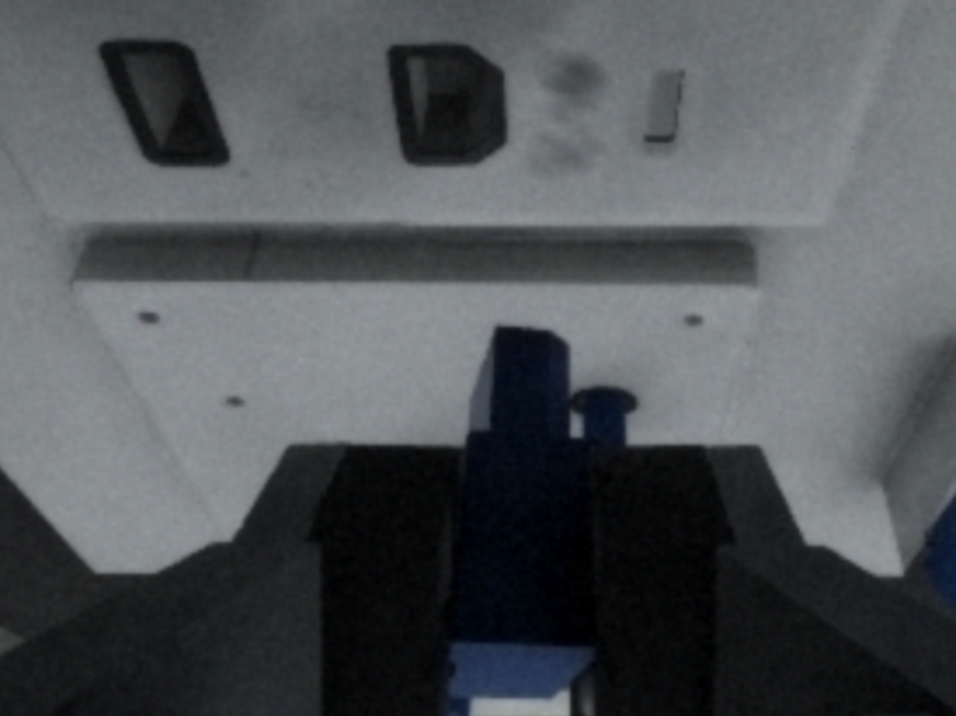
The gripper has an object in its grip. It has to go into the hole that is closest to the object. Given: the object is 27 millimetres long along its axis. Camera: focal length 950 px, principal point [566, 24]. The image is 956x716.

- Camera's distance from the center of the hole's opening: 12.5 cm
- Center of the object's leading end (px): [519, 367]
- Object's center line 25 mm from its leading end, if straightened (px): [509, 643]
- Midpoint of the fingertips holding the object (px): [527, 515]
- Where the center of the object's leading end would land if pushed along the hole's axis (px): [528, 119]
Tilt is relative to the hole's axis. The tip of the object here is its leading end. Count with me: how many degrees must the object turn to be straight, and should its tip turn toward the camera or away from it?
3.4 degrees, away from the camera.
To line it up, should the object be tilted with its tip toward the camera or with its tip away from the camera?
Tilt it 3.4° with its tip away from the camera.
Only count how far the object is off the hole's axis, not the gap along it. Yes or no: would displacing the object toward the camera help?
Yes
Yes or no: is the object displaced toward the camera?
No
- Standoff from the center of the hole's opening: 34.8 mm
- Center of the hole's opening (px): [449, 108]
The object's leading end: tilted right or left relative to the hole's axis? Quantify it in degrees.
Left, 0.3 deg
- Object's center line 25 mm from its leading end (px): [509, 647]
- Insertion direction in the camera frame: [0.00, -0.67, 0.74]
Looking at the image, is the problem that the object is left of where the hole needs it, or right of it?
It's right of it.
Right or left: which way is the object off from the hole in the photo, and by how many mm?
Right, 10.4 mm
